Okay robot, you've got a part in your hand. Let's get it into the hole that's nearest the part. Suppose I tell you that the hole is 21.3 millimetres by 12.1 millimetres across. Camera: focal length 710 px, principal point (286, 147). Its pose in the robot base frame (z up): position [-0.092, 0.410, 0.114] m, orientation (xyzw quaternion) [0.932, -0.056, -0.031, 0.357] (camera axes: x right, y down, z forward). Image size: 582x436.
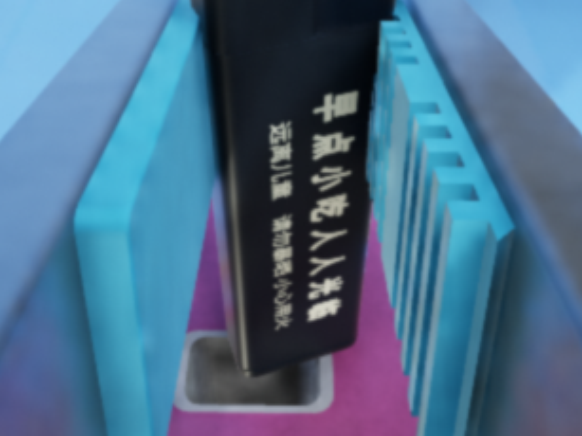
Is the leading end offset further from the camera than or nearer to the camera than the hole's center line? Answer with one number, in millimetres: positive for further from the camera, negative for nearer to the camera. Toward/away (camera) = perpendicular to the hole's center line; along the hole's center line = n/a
4.9
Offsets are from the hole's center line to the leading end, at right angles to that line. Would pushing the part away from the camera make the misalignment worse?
Yes
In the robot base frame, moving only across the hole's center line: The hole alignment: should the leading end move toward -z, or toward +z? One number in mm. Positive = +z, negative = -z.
5.3
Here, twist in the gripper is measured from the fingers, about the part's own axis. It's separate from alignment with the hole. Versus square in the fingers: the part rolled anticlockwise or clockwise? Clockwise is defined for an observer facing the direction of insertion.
anticlockwise
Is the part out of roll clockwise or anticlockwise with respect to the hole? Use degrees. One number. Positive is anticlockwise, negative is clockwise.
20
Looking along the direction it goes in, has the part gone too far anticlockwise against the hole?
Yes
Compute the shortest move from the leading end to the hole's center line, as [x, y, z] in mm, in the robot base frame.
[-6.0, 0.7, 5.3]
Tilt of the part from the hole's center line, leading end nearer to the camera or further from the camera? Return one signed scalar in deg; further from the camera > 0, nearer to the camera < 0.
1
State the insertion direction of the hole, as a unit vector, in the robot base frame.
[-0.12, -0.99, 0.00]
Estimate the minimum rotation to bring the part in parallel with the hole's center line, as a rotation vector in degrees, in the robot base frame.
[-1, 0, 0]
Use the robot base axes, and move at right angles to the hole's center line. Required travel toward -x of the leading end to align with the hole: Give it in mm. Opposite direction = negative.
6.0
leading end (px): (291, 336)
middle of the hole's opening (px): (253, 369)
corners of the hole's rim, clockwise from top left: (191, 336), (319, 337), (321, 405), (182, 404)
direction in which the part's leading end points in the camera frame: [0.01, 0.73, 0.68]
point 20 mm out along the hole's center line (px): (248, 293)
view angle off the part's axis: 32°
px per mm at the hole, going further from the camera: 5.6
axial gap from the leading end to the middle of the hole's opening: 1.3 mm
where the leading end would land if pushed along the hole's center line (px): (291, 341)
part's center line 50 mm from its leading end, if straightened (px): (292, 94)
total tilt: 1°
